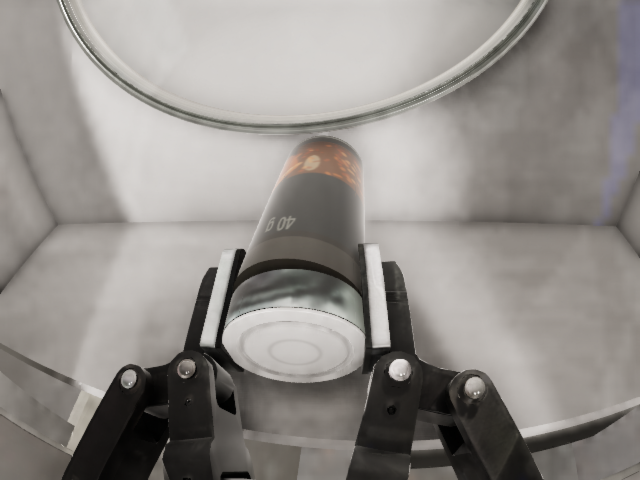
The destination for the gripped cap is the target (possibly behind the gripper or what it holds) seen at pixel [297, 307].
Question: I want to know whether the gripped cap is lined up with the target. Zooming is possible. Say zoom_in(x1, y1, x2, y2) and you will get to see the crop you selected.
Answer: zoom_in(140, 160, 410, 430)
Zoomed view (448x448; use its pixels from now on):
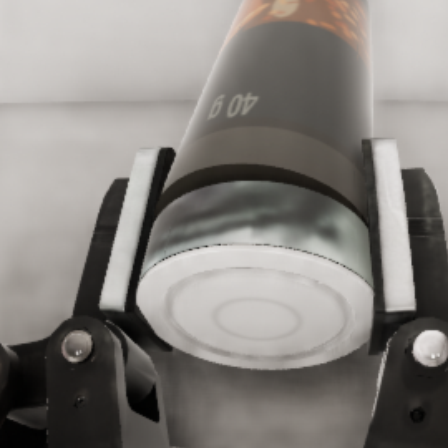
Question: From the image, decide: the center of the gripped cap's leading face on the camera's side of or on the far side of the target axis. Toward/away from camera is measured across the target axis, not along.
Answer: Far side
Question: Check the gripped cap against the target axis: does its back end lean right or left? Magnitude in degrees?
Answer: Right, 5°
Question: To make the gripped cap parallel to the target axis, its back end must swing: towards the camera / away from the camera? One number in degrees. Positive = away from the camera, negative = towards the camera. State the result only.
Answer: 0
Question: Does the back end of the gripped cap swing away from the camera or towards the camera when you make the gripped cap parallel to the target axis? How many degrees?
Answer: 0°
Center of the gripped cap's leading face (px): [261, 258]
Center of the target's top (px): [261, 244]
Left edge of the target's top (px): [153, 222]
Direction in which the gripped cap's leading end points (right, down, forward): [0.02, -0.65, 0.76]
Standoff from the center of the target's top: 2 mm
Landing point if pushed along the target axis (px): [263, 248]
